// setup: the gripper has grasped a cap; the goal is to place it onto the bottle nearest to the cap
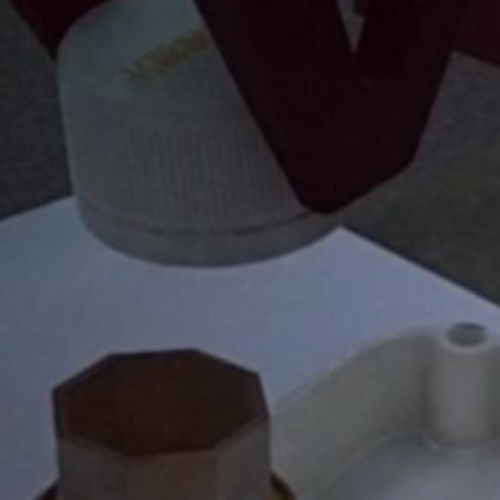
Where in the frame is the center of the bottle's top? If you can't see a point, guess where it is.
(161, 403)
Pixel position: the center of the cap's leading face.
(223, 191)
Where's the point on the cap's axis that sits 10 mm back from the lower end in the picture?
(213, 113)
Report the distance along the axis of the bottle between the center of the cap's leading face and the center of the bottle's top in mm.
28.1 mm
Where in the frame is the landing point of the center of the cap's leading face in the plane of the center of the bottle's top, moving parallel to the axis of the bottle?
(226, 402)
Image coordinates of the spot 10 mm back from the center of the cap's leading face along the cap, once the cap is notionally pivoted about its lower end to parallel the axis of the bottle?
(221, 109)
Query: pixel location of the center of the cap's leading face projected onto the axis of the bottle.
(153, 190)
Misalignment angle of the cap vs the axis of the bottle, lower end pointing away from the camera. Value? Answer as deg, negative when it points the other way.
4
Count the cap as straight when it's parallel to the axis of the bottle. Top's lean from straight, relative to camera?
4° toward the camera.
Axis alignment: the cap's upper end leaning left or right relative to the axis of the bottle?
Left
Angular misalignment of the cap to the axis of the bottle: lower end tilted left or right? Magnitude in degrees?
Right, 5°
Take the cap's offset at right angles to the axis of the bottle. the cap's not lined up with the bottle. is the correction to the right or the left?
to the left
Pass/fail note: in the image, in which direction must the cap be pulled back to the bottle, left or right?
Left
